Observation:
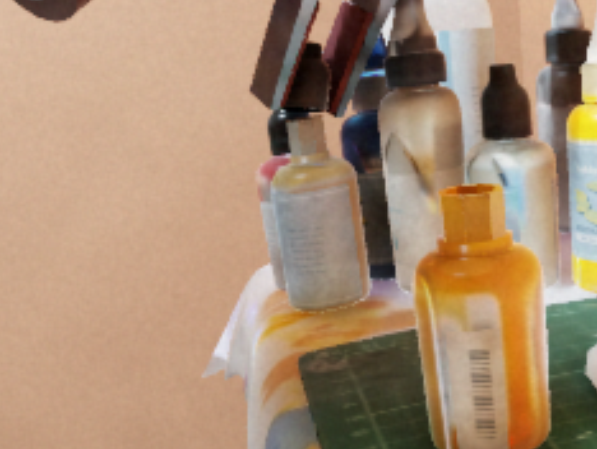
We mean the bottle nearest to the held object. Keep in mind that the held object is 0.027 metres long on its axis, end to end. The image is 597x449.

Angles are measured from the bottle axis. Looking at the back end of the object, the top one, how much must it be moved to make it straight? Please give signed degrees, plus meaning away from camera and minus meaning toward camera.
-11.3°
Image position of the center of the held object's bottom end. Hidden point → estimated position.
[301, 110]
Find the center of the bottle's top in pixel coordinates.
[304, 118]
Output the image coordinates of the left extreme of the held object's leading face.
[276, 108]
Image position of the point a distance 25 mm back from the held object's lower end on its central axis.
[309, 48]
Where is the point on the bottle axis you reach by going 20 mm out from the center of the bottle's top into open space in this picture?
[298, 69]
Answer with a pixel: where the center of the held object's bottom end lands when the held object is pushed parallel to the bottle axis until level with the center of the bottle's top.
[302, 118]
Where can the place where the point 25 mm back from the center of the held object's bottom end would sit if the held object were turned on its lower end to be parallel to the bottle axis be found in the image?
[293, 48]
